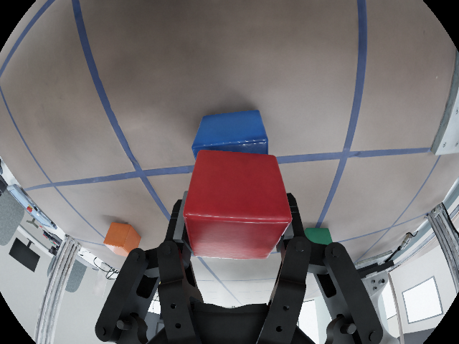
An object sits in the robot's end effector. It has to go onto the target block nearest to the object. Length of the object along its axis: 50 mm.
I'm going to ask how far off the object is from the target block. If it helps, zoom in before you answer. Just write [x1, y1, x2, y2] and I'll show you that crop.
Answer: [110, 120, 300, 310]
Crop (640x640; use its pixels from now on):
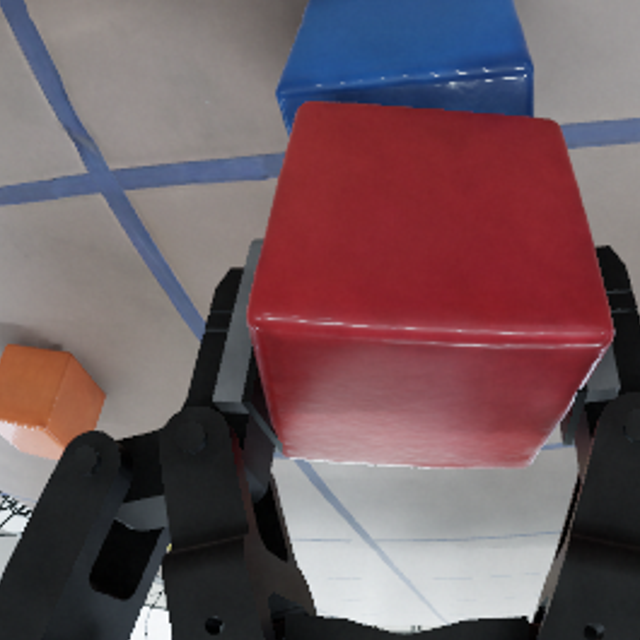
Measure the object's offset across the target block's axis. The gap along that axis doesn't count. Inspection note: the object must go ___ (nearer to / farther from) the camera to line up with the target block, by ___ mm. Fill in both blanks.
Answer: Nearer to, 4.1 mm
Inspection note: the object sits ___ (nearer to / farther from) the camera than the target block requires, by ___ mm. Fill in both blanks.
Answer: Farther from, 4.1 mm
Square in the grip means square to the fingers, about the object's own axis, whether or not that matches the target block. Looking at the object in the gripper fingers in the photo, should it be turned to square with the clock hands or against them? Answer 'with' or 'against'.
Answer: against
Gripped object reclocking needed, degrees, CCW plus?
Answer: +11°
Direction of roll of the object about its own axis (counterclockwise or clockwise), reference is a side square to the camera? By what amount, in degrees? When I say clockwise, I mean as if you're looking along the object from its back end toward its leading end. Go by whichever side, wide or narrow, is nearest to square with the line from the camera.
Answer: clockwise, 5°
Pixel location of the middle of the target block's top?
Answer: (416, 176)
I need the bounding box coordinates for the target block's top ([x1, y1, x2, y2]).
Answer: [272, 65, 534, 260]
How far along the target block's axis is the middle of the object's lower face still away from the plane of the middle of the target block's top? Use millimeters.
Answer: 2.2 mm
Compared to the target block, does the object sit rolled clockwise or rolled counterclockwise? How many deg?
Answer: clockwise, 12°
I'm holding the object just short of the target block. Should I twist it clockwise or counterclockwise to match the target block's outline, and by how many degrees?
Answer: Counterclockwise, 12 degrees.
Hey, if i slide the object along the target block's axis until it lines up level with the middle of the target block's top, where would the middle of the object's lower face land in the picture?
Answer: (419, 191)
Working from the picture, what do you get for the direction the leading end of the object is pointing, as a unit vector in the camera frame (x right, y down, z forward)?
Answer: [0.02, -0.66, 0.75]
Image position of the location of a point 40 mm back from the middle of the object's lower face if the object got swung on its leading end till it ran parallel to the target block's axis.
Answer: (418, 365)
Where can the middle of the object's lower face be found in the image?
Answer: (419, 198)
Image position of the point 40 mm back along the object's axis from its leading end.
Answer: (419, 365)
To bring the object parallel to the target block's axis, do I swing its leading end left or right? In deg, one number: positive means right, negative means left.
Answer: 0
